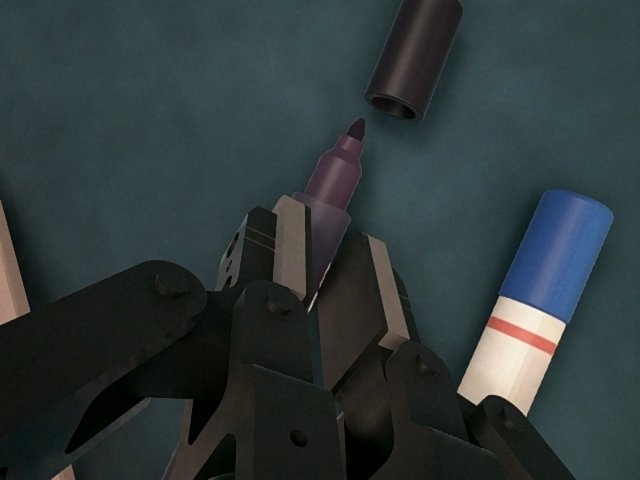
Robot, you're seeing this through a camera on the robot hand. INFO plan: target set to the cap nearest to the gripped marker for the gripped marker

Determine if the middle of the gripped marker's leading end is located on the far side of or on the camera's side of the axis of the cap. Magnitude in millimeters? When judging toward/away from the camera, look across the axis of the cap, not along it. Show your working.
Leading end at [362, 118], cap at [393, 108]
Gap along the axis ≈ 6.9 mm
Pushed straight in, it lands at [371, 95]
Its miss has a component of 4.6 px towards the camera
Scale that way ≈ 1.14 px/mm
Offset = 4.6 / 1.14 = 4.0 mm
So: 4.0 mm to the camera's side
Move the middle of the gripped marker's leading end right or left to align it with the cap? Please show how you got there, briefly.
Leading end at [362, 118], cap at [393, 108]
Gap along the axis ≈ 6.9 mm
Pushed straight in, it lands at [371, 95]
Its miss has a component of 24.7 px left
Scale that way ≈ 3.69 px/mm
Offset = 24.7 / 3.69 = 6.7 mm
So: Right
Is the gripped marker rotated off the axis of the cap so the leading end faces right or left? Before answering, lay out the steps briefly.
Leading end at [362, 118]
20 mm back along its center line: [331, 186]
If it were straight, that would be at [335, 187]
The difference has a component of 3.9 px left
At about 3.77 px/mm, that's 3.9 / 3.77 = 1.0 mm
Its rear end leans asin(1.0 / 20) = 3° that way, so its leading end points right
So: Right
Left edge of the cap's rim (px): [371, 99]
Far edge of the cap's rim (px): [390, 114]
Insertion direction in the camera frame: [0.37, -0.93, 0.05]
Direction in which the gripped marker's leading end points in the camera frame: [0.41, -0.91, 0.07]
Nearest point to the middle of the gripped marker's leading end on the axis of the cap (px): [384, 131]
